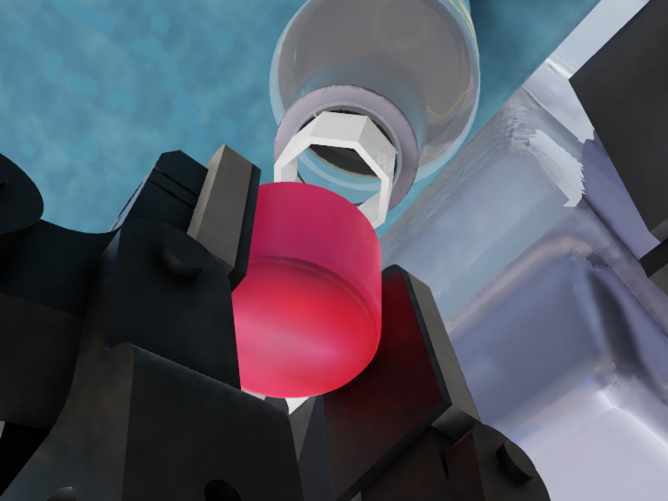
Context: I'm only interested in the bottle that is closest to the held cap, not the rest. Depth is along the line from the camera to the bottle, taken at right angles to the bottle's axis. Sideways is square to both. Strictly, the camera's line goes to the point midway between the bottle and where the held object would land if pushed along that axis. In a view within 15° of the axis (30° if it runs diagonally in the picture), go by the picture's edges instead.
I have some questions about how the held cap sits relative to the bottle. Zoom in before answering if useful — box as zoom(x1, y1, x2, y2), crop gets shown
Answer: zoom(150, 90, 440, 380)
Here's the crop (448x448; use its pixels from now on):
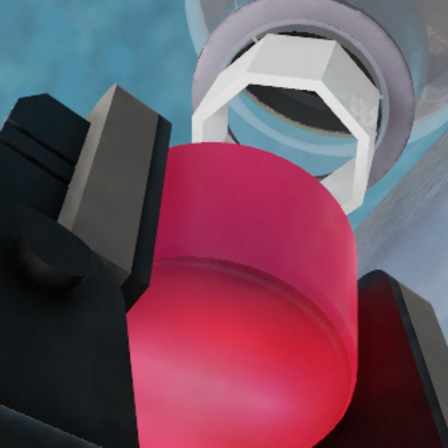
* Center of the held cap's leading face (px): (221, 258)
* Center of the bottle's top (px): (278, 160)
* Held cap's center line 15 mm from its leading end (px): (205, 350)
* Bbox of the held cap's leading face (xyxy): [87, 141, 357, 358]
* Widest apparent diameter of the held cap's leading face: 272 px
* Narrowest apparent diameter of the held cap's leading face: 214 px
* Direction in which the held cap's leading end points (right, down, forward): [0.06, -0.60, 0.80]
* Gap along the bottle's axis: 23.3 mm
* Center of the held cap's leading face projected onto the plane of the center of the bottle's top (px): (260, 170)
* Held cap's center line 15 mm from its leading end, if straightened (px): (188, 334)
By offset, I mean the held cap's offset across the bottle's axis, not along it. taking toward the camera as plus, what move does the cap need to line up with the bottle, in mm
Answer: +2.3 mm
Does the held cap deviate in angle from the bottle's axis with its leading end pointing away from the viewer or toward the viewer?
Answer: Toward
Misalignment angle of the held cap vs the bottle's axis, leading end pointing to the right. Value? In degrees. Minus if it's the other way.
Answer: -8
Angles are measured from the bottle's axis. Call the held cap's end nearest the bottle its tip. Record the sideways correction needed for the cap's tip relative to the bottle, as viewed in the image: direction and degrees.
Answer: Right, 8°
